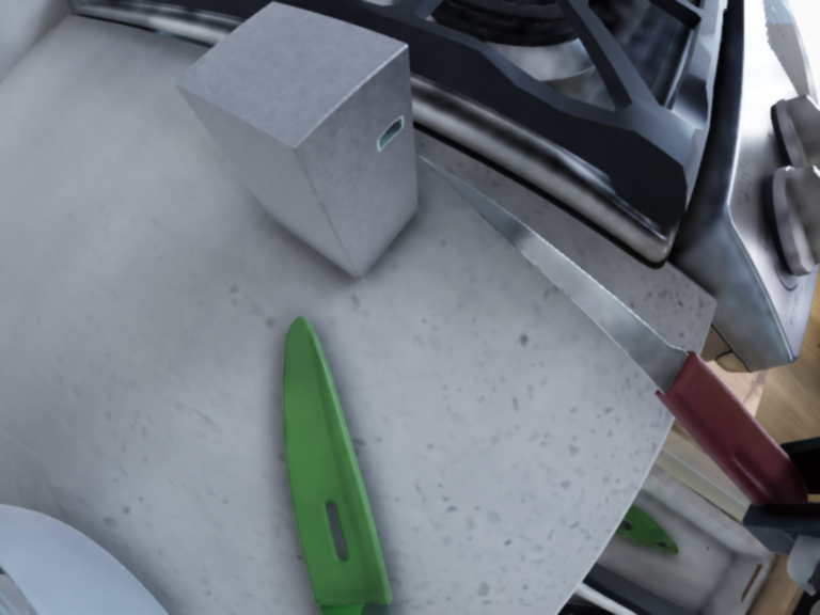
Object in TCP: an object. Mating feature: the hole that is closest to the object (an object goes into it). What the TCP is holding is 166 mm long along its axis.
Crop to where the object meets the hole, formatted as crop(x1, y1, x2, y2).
crop(340, 50, 570, 280)
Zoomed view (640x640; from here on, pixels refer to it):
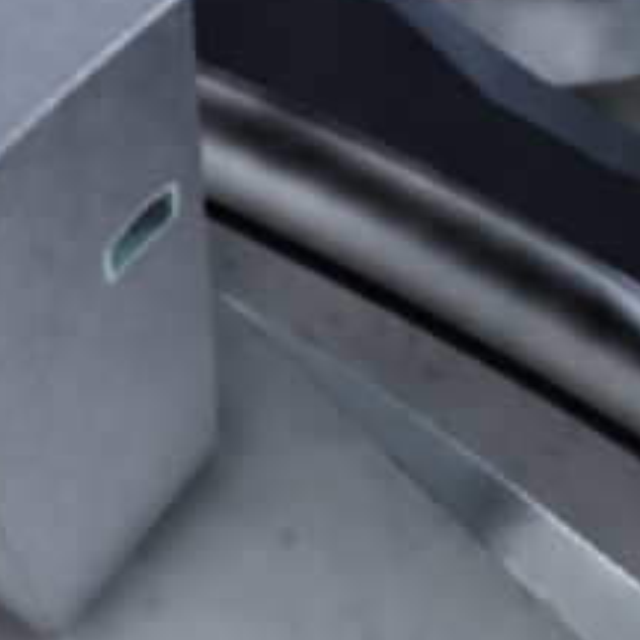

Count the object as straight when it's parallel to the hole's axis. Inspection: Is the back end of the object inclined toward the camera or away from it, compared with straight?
The back end is inclined 3° away from the camera.

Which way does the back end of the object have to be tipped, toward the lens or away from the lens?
Toward the lens

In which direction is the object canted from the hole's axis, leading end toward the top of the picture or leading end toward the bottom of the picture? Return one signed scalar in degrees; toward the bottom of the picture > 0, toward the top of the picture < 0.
-6

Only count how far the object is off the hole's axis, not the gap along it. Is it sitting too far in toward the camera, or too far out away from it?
Too far in toward the camera

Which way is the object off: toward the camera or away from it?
Toward the camera, 7.4 mm.

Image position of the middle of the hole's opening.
x=141, y=229

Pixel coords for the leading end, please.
x=217, y=293

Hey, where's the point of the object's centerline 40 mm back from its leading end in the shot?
x=615, y=608

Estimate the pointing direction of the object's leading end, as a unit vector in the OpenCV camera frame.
[-0.76, -0.64, 0.09]

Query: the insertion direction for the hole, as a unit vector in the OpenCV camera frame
[-0.80, -0.57, 0.19]

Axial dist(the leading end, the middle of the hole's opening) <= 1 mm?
No

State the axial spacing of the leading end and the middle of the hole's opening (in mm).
12.4 mm

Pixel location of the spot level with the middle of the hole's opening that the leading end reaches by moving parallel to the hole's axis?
x=97, y=228

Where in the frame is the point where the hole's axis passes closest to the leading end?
x=255, y=291
